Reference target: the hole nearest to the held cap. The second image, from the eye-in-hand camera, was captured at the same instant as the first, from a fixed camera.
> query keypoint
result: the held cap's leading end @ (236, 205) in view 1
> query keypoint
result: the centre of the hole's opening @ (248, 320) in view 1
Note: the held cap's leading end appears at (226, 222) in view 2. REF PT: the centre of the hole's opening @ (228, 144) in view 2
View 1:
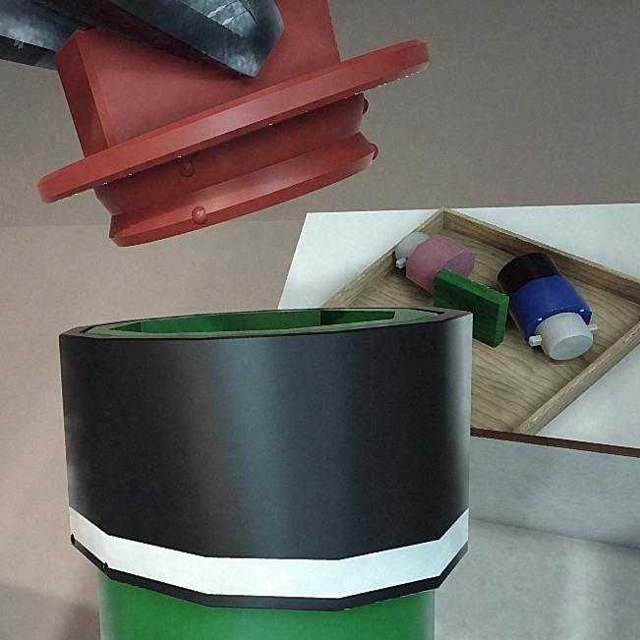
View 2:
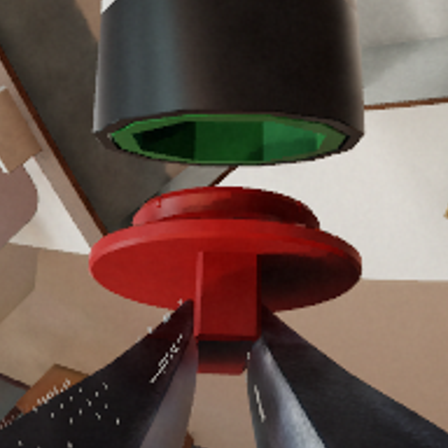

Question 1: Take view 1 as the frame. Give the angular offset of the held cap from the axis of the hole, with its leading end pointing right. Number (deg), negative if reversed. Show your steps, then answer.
Leading end at (236, 205)
20 mm back along its center line: (202, 77)
If it were straight, that would be at (233, 73)
The difference has a component of 30.3 px left
At about 6.84 px/mm, that's 30.3 / 6.84 = 4.4 mm
Its tail end leans asin(4.4 / 20) = 13° that way, so its leading end points right
Answer: +13
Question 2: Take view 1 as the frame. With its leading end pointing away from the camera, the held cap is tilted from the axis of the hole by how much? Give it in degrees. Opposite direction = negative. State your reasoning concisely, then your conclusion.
If it were straight, the held cap would be seen about 95° from end-on
It's seen about 86° from end-on
Its tail end leans 95 - 86 = 9° toward the camera, so its leading end points away from the camera
Answer: +9
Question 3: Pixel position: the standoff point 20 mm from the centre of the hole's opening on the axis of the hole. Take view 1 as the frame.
(245, 194)
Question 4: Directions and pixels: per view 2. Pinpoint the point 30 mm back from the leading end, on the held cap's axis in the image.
(222, 355)
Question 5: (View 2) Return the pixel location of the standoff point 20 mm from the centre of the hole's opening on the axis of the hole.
(227, 230)
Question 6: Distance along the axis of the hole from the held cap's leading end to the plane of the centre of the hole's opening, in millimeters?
18.3 mm
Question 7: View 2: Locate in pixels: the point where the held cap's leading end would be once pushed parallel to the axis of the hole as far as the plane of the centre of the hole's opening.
(227, 142)
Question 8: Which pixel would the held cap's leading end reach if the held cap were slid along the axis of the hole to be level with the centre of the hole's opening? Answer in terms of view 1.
(239, 321)
